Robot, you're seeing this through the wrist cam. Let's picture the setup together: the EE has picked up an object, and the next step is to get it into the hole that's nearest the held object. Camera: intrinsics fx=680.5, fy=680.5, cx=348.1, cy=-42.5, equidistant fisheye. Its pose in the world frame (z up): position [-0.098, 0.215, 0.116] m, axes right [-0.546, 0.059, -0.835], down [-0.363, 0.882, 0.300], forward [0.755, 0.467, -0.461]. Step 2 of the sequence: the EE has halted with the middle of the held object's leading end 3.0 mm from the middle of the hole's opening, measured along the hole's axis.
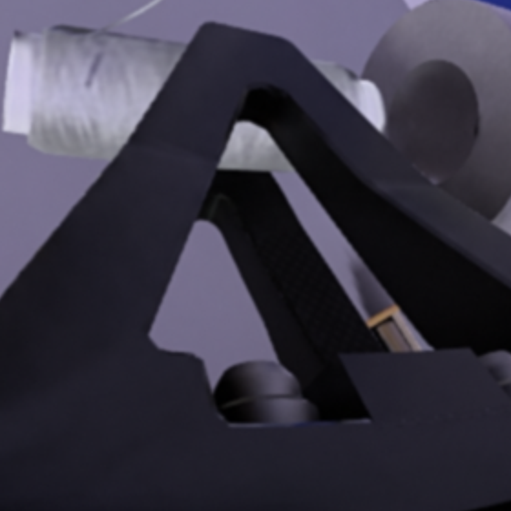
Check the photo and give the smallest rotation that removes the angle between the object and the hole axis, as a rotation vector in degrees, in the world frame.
[6, -5, -3]
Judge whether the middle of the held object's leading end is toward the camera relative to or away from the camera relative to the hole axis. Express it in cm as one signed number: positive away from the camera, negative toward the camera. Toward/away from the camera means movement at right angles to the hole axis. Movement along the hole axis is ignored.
+1.3
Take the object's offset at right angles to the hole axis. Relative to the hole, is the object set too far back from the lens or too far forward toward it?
Too far back from the lens, 13 mm.
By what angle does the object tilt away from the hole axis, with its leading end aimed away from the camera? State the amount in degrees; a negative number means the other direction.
-7.9
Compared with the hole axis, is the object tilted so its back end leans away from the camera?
yes
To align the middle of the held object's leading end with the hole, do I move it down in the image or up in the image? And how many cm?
up, 0.2 cm
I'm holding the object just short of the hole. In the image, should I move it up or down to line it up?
up
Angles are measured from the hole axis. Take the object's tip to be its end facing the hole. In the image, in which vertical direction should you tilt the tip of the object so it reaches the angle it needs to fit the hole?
Down
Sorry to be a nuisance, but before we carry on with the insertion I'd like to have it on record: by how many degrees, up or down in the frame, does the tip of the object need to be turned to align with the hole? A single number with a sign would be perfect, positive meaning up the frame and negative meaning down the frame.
-3.1°
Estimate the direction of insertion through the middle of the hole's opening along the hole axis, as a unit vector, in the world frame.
[-0.08, 0.54, -0.84]
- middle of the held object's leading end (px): [362, 122]
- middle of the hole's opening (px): [430, 121]
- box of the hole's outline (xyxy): [387, 59, 479, 184]
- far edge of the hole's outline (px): [388, 116]
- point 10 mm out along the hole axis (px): [383, 115]
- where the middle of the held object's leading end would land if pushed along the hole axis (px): [375, 123]
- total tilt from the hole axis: 8.5 degrees
